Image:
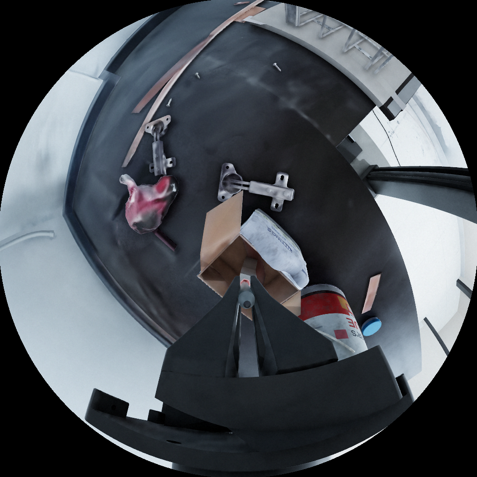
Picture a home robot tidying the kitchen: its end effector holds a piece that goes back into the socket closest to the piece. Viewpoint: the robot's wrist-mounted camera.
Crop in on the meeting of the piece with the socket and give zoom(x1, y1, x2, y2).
zoom(200, 250, 300, 350)
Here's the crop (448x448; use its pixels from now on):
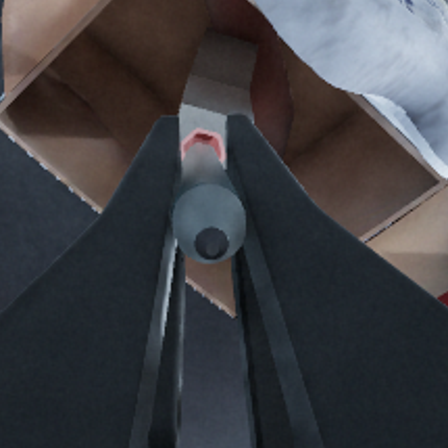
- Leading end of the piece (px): (200, 158)
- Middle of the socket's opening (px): (202, 151)
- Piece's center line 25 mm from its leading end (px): (201, 164)
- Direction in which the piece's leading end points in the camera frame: [0.03, 0.22, 0.98]
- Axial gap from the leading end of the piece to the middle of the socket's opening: 15 mm
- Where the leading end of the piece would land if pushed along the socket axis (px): (202, 143)
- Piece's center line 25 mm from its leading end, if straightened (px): (197, 188)
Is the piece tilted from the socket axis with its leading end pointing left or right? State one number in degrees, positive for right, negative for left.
-1
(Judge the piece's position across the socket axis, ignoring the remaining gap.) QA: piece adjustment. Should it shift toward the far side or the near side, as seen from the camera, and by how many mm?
Far side, 2 mm
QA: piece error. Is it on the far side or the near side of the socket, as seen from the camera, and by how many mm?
Near side, 2 mm
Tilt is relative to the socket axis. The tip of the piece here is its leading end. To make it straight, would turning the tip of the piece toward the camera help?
Yes
